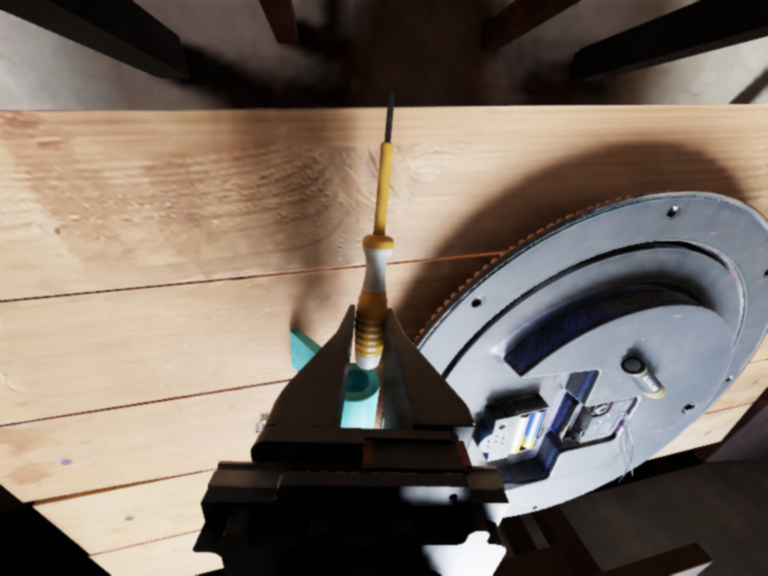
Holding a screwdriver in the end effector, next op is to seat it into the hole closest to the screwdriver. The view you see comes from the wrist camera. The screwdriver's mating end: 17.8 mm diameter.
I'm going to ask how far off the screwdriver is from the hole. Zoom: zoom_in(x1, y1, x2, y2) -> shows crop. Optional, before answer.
zoom_in(260, 230, 460, 430)
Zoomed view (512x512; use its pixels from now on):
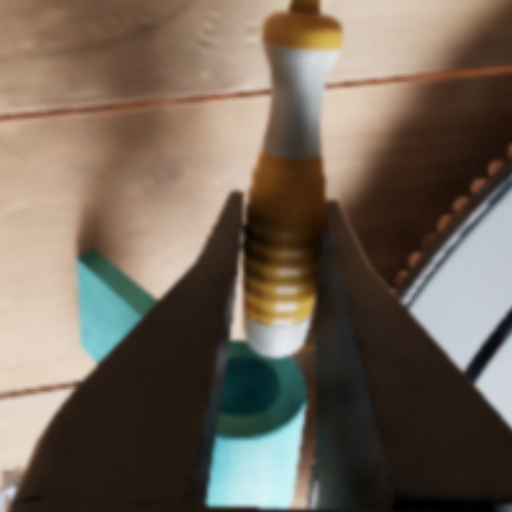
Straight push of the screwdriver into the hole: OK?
Not yet. Swing the screwdriver's back end 9° toward the viewer, pivoting on its leading end. Shift the screwdriver 6.6 mm to the left and 4.1 mm toward the viewer. Then guide it straight in.
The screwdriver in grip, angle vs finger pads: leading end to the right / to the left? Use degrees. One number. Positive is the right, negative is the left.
1
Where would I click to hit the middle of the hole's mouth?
[241, 384]
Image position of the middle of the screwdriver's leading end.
[273, 345]
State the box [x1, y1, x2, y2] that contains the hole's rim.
[201, 356, 281, 415]
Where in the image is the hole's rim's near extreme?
[237, 416]
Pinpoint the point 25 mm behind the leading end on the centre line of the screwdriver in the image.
[282, 247]
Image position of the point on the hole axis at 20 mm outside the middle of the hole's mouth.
[247, 316]
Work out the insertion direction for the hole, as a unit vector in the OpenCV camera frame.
[-0.11, 0.90, 0.43]
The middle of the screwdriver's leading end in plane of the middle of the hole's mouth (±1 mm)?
no
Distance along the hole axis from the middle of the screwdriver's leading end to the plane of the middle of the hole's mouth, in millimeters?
9.0 mm
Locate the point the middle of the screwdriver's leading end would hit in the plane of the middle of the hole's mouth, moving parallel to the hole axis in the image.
[270, 374]
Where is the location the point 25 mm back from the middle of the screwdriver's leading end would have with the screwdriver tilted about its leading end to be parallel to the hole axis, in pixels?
[283, 256]
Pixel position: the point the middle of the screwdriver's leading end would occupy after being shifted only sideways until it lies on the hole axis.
[243, 355]
